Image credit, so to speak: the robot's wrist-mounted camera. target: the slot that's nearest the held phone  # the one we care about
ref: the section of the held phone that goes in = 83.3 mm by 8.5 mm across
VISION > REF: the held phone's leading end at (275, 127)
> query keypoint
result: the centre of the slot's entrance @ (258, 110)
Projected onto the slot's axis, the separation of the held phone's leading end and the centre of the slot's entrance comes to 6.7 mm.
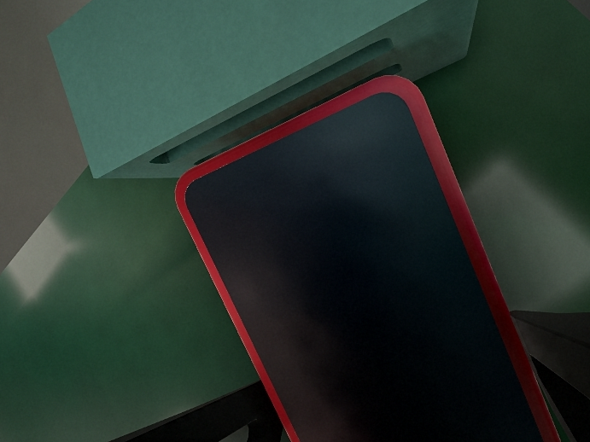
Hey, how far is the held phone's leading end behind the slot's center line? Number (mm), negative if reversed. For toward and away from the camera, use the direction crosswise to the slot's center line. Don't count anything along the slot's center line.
-0.3

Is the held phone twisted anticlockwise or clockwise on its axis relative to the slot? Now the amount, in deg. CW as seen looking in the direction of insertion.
clockwise, 3°

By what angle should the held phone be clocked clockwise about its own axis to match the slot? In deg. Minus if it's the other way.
-3

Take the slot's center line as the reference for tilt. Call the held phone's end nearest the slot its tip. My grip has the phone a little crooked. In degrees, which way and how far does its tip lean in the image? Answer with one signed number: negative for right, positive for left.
4°

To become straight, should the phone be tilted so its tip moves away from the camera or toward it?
It should be tilted so its tip moves away from the camera.

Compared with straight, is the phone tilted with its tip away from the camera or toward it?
It's tilted with its tip toward the camera.

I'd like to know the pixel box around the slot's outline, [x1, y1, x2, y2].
[149, 39, 391, 163]

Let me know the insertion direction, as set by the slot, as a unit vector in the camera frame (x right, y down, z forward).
[-0.34, -0.94, 0.06]

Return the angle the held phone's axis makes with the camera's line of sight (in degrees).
82°

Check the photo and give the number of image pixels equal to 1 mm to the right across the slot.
3.3

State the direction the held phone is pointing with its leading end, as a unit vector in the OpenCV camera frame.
[-0.40, -0.91, -0.09]

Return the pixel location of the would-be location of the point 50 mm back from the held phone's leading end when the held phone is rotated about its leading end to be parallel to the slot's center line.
(333, 286)

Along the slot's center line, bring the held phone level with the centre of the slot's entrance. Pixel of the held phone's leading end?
(268, 107)

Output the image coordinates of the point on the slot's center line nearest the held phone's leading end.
(266, 131)
